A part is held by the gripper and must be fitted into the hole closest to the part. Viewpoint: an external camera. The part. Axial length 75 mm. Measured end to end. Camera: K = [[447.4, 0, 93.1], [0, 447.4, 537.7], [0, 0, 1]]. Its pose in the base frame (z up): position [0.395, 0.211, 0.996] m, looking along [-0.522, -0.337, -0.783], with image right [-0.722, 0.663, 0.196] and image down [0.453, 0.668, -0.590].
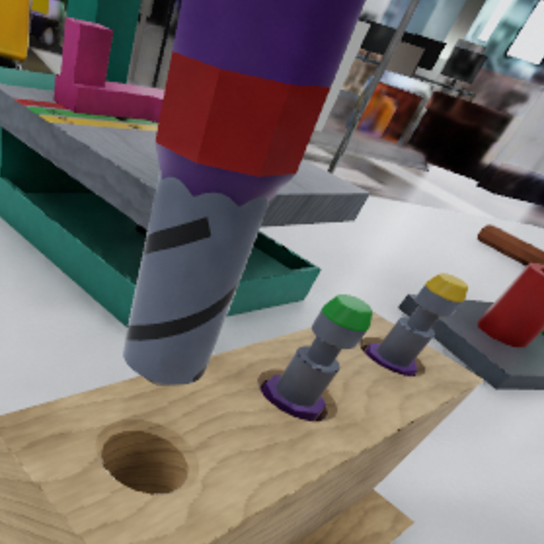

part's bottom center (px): (159, 377)
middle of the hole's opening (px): (147, 454)
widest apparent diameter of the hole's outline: 102 px
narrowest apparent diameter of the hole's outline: 66 px
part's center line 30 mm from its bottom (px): (240, 95)
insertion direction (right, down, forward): [-0.20, 0.59, 0.78]
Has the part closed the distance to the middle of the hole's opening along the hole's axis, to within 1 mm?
no
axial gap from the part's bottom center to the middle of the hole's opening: 17 mm
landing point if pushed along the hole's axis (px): (129, 462)
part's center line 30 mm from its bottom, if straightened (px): (258, 99)
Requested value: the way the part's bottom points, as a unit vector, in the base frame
[-0.05, 0.04, -1.00]
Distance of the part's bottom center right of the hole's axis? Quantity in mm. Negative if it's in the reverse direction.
-3
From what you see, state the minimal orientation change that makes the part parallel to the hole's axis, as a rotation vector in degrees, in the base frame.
[-2, -3, 0]
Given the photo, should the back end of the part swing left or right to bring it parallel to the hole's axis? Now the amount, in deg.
right, 3°
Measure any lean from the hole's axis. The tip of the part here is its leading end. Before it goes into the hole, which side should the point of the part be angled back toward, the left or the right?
It should be angled back toward the left.
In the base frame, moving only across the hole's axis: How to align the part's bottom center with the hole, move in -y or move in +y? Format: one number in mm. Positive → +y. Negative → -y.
0
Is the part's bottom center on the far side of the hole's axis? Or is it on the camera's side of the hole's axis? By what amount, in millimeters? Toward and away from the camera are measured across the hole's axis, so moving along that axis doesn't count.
camera's side, 4 mm
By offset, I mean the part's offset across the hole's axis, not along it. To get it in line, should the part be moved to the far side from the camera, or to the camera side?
To the far side from the camera, 4 mm.
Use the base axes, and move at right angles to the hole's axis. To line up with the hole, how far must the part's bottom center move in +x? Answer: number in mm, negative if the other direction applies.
-5
